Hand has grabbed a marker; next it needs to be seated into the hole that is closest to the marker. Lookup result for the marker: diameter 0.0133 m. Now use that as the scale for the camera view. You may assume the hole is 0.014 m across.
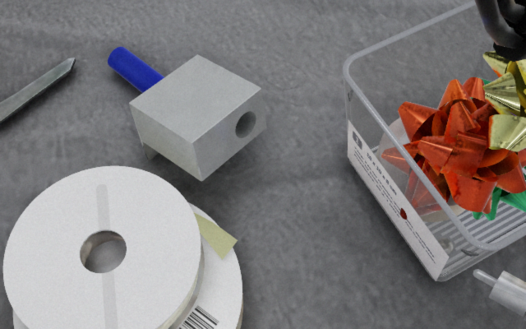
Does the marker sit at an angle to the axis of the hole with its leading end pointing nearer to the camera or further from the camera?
nearer

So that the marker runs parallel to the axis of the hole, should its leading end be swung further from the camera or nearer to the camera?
further

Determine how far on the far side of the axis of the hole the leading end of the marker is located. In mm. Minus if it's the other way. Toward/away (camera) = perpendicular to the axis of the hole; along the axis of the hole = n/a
-2.9

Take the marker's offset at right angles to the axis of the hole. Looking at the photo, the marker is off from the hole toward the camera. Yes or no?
Yes

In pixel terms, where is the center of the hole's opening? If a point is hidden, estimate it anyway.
[245, 124]

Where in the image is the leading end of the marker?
[473, 271]

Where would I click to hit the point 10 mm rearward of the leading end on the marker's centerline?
[499, 285]

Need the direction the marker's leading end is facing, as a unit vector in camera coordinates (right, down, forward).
[-0.78, -0.44, 0.44]

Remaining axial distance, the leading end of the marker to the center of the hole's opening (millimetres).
122.6 mm
